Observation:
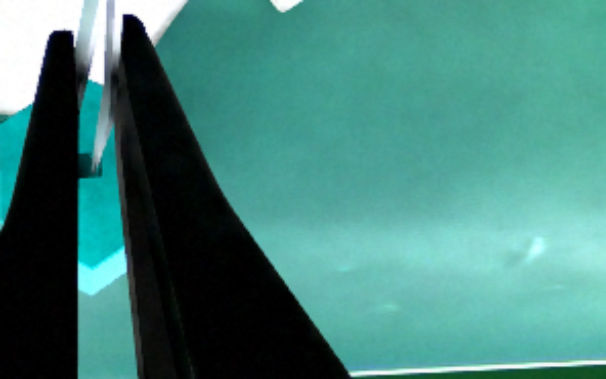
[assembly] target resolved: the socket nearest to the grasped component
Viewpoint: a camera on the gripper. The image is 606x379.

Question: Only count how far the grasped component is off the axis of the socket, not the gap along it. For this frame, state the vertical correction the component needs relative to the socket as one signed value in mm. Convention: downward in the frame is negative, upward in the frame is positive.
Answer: +5 mm
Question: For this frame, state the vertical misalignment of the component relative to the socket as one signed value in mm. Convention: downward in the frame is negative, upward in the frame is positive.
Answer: -5 mm
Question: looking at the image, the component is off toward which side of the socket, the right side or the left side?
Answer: the left side
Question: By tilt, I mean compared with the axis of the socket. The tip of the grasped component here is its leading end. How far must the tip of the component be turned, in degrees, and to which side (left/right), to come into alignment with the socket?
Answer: 3 degrees, right
